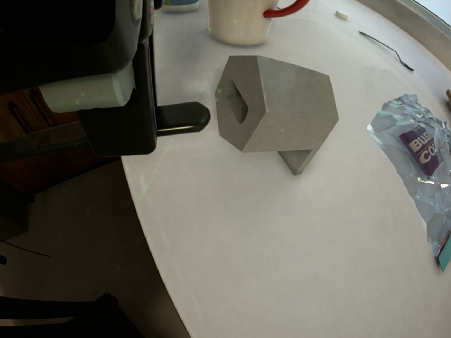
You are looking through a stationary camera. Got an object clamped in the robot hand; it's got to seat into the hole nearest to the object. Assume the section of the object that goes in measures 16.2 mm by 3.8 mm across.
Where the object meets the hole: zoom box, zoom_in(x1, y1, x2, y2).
zoom_in(140, 30, 300, 190)
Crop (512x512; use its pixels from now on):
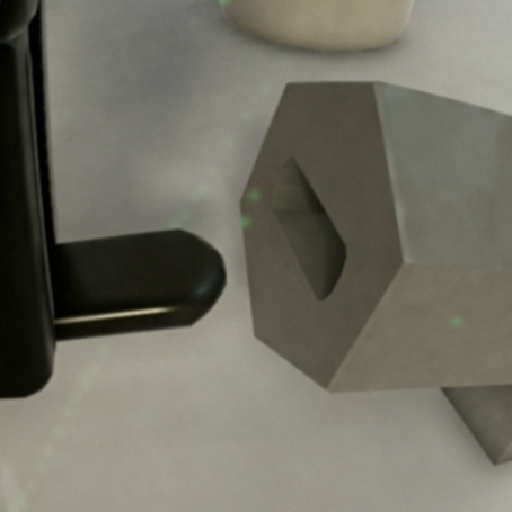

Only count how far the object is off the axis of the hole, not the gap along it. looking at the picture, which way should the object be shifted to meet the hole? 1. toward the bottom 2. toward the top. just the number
2

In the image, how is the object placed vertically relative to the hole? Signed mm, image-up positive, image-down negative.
-5.7 mm
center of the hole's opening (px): (305, 225)

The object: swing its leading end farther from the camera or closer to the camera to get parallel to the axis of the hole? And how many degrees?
farther, 19 degrees

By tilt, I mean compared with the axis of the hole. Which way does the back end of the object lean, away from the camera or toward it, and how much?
Away from the camera, 19 degrees.

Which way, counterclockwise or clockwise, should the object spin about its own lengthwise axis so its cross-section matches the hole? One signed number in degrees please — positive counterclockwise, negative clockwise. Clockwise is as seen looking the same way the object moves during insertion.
-11
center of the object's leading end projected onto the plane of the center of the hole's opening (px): (332, 273)
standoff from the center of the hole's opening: 13.4 mm
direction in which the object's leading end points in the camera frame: [0.99, -0.11, 0.11]

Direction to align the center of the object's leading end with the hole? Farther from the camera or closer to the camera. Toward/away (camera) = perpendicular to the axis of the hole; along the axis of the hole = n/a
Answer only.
farther

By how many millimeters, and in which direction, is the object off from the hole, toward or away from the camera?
7.1 mm toward the camera
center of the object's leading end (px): (225, 270)
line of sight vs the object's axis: 86 degrees
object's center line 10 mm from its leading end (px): (132, 279)
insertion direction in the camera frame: [0.89, -0.09, 0.44]
